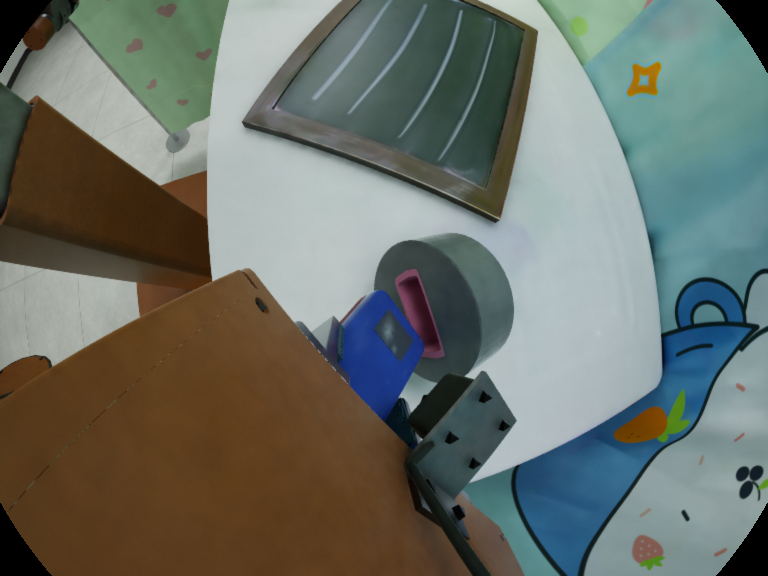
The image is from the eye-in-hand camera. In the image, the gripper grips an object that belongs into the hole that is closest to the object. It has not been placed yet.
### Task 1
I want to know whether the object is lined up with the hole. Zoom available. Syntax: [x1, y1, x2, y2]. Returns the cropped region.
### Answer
[270, 220, 470, 420]
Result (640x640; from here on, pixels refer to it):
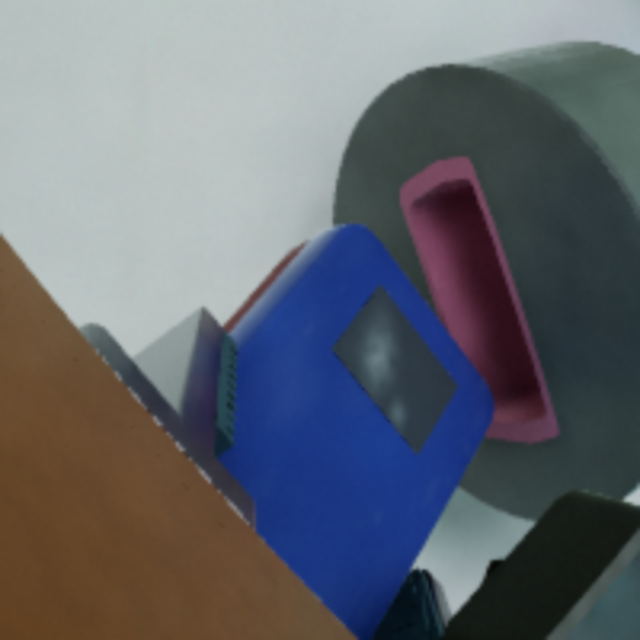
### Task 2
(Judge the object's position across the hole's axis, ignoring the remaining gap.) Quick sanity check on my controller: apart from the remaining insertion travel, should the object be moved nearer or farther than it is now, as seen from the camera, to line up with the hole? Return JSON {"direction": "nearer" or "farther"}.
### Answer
{"direction": "nearer"}
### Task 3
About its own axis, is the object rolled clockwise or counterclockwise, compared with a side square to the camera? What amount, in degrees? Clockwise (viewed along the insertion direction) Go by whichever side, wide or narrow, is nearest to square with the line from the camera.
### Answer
clockwise, 26.4 degrees
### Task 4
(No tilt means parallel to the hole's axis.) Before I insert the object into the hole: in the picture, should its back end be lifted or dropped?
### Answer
Lifted
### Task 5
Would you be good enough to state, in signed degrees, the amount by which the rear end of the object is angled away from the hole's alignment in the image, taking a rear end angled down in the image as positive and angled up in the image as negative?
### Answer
+24.5°
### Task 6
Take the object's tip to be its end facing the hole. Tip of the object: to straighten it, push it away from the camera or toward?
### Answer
Toward
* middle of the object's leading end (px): [400, 319]
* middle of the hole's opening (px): [476, 306]
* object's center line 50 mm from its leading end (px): [285, 484]
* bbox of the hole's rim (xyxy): [411, 178, 542, 423]
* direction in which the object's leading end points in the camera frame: [0.45, -0.55, 0.71]
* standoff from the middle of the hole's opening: 18.3 mm
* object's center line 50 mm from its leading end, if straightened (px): [201, 398]
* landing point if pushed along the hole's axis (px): [461, 295]
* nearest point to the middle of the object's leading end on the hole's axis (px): [415, 331]
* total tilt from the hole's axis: 26.8 degrees
